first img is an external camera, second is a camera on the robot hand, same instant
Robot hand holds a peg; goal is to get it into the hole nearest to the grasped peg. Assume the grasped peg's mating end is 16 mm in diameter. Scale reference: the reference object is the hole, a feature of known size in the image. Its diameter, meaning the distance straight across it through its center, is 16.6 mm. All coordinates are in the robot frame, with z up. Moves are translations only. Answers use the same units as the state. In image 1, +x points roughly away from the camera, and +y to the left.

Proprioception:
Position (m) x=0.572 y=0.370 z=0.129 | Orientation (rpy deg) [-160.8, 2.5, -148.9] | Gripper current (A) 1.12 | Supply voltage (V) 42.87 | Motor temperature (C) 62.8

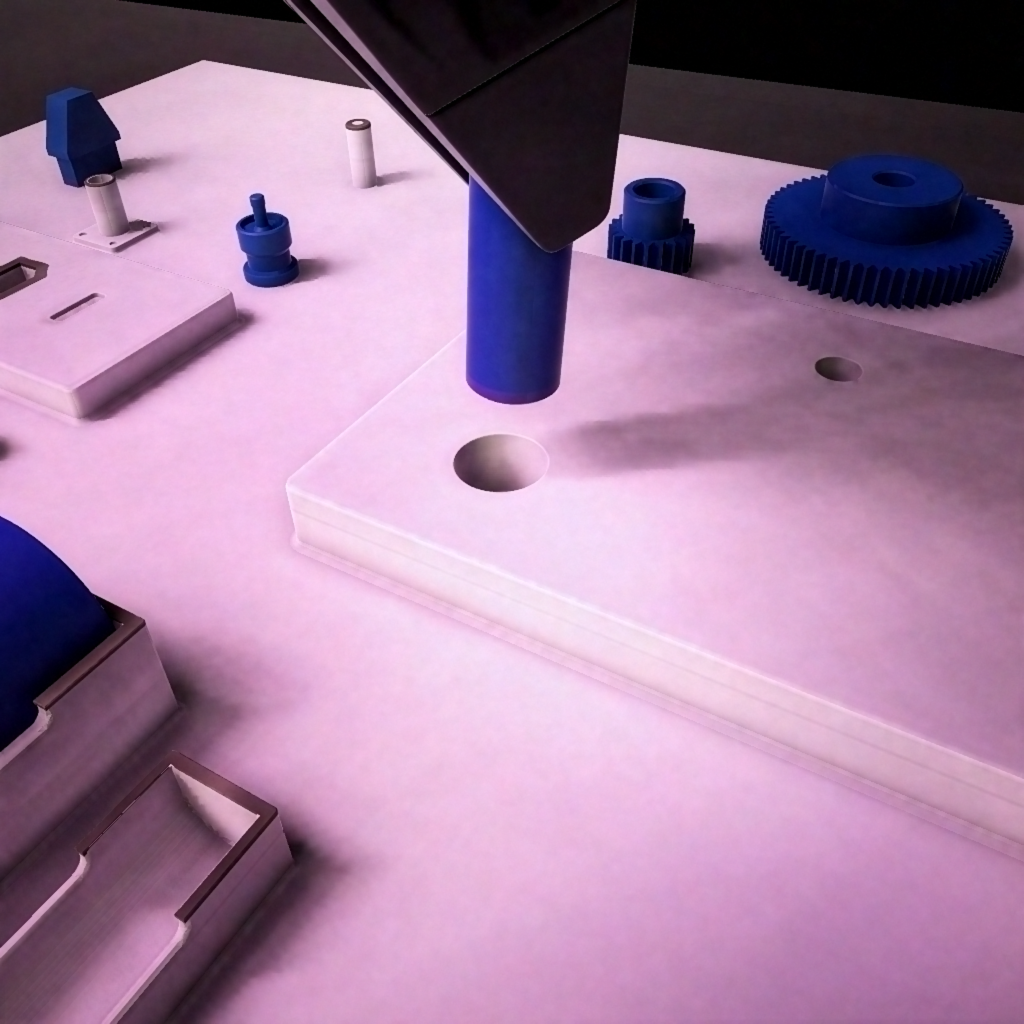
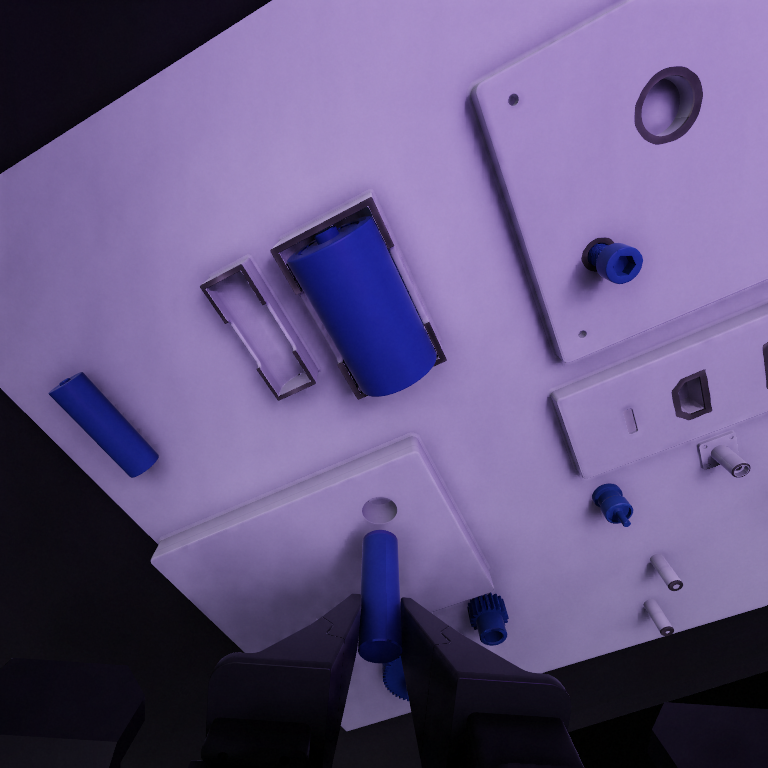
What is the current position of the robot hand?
x=0.572 y=0.370 z=0.129

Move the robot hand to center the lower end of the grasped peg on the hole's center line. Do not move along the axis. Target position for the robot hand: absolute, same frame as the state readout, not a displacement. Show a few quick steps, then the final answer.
Now at x=0.572 y=0.370 z=0.129
Move by x=-0.002 y=0.002 z=0.000
x: 0.572 - 0.002 = 0.570
y: 0.370 + 0.002 = 0.372
z: 0.129 + 0.000 = 0.129
So: x=0.570 y=0.372 z=0.129
